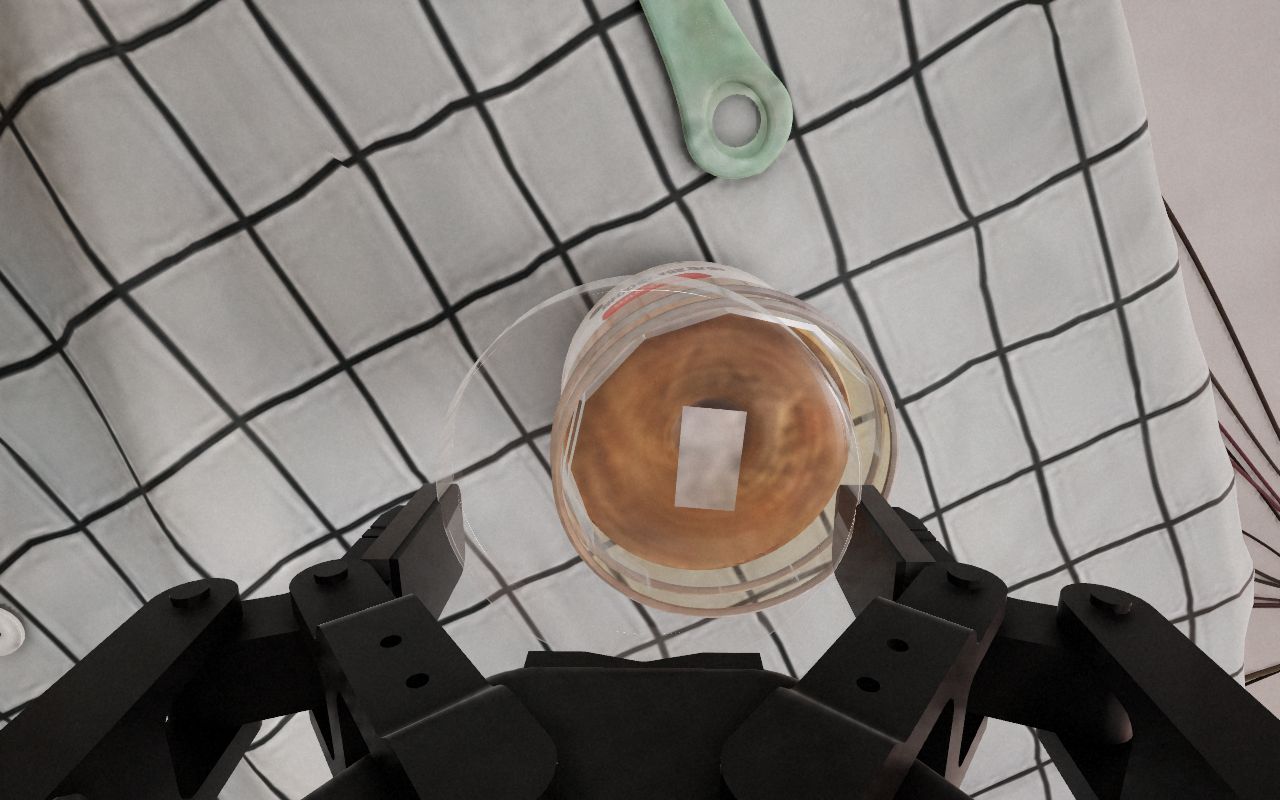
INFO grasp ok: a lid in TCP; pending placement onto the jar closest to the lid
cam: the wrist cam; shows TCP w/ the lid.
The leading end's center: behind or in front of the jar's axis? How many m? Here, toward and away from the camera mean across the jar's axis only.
0.0119 m in front

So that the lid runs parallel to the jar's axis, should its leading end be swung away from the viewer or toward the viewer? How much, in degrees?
3° toward

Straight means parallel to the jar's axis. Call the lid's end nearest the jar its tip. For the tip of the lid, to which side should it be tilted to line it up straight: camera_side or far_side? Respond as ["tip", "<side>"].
["tip", "camera_side"]

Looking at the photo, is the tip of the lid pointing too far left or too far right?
It's pointing too far right.

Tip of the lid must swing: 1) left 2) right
1
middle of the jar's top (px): x=729, y=473
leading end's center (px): x=648, y=472
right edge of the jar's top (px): x=899, y=413
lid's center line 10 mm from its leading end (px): x=647, y=493
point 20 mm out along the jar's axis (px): x=750, y=516
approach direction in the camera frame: [-0.09, -0.34, 0.94]
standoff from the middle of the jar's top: 0.0091 m
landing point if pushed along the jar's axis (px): x=644, y=454
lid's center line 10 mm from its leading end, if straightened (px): x=652, y=494
